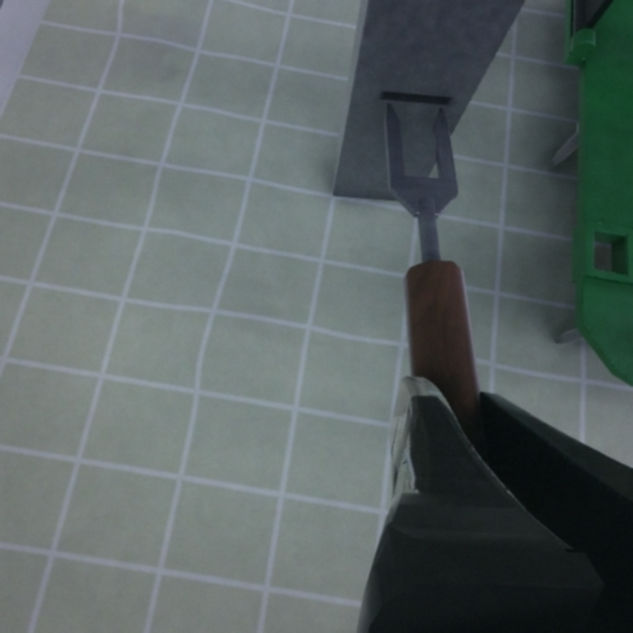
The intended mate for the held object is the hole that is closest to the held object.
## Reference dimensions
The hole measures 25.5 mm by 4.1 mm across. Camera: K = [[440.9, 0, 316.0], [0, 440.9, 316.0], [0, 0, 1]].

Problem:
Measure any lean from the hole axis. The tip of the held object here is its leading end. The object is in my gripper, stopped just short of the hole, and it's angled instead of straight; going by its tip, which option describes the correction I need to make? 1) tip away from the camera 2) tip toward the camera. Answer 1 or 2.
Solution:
2

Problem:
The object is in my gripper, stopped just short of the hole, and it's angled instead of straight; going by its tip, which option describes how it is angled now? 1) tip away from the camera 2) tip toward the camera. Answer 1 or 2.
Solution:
1

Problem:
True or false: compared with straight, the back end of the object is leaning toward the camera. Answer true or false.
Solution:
true

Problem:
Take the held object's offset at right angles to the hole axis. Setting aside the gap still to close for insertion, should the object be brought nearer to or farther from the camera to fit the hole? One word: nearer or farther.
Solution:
nearer

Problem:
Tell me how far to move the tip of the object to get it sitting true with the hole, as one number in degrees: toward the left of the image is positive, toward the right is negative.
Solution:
-4°
